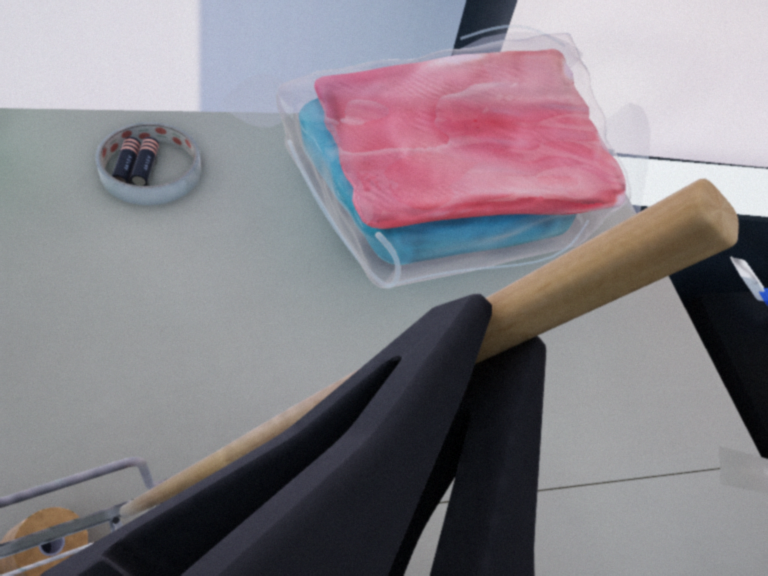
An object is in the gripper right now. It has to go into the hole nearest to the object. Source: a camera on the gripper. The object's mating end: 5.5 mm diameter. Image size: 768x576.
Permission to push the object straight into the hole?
No. Swing the object's back end 2.7° right, pivoting on its leading end. Then push it straight in.

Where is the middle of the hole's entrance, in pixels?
(51, 542)

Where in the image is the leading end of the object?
(125, 511)

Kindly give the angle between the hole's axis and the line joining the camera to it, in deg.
14.4°

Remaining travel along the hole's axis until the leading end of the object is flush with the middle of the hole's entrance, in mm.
Hard to tell when looking along the axis: roughly 77 to 116 mm. A look from the side would settle it.

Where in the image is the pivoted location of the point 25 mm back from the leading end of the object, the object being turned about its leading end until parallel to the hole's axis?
(149, 499)

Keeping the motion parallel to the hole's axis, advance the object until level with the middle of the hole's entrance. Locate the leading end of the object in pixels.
(54, 546)
